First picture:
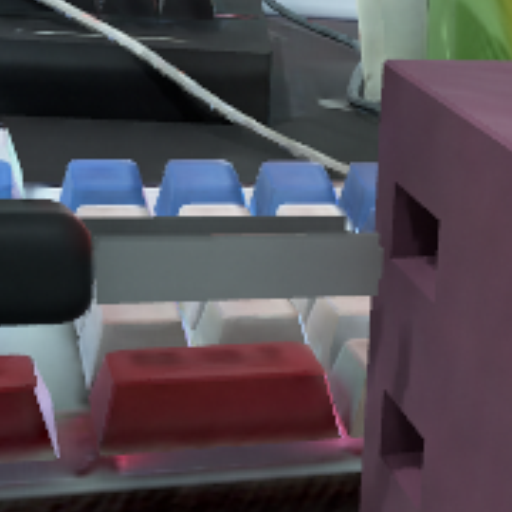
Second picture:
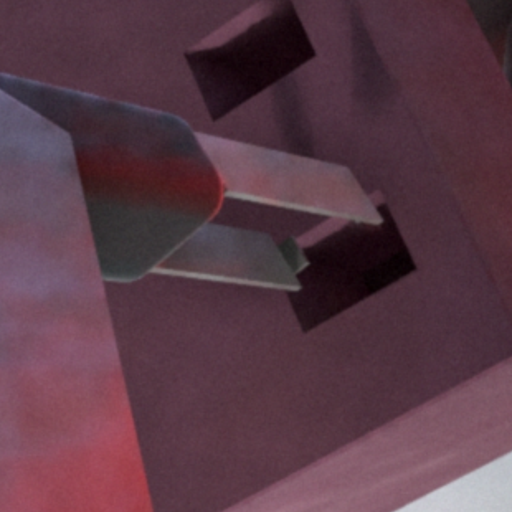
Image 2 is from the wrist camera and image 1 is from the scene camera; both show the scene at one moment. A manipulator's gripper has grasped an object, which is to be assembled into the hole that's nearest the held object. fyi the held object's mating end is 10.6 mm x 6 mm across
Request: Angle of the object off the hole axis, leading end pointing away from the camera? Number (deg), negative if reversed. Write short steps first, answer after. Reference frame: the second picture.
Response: If it were straight, the object would be seen about 30° from end-on
It's seen about 29° from end-on
Its rear end leans 30 - 29 = 1° toward the camera, so its leading end points away from the camera
Answer: +1
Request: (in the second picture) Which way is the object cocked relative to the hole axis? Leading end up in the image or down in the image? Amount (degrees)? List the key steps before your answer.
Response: Leading end at (325, 229)
30 mm back along its center line: (139, 196)
If it were straight, that would be at (136, 185)
The difference has a component of 10.5 px down in the image
At about 12.66 px/mm, that's 10.5 / 12.66 = 0.8 mm
Its rear end leans asin(0.8 / 30) = 2° that way, so its leading end points up in the image
Answer: Up, 2°
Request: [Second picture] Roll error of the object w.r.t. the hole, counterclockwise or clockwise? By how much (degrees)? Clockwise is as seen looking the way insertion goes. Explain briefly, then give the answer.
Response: Across its leading end, its midline runs from (283, 264) to (368, 194)
Matched to the hole, that would run from (279, 257) to (372, 201)
So it's rolled about 8° counterclockwise
Answer: Counterclockwise, 8°
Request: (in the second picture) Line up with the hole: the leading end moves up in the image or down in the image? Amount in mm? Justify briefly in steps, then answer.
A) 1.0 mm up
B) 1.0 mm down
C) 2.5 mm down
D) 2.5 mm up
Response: Leading end at (325, 229), hole at (341, 261)
Gap along the axis ≈ 4.3 mm
Pushed straight in, it lands at (348, 235)
Its miss has a component of 27.3 px up in the image
Scale that way ≈ 10.89 px/mm
Offset = 27.3 / 10.89 = 2.5 mm
Answer: C
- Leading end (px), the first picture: (365, 254)
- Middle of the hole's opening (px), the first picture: (414, 240)
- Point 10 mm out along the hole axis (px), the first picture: (315, 244)
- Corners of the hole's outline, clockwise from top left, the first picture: (395, 180), (439, 220), (434, 303), (390, 258)
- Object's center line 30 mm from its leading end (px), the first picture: (45, 259)
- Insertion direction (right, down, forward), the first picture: [0.90, -0.09, 0.43]
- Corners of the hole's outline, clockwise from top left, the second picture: (269, 254), (379, 188), (417, 269), (303, 334)
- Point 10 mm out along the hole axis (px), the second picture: (285, 249)
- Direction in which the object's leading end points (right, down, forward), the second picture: [0.63, 0.20, 0.75]
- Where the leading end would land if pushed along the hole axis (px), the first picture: (407, 252)
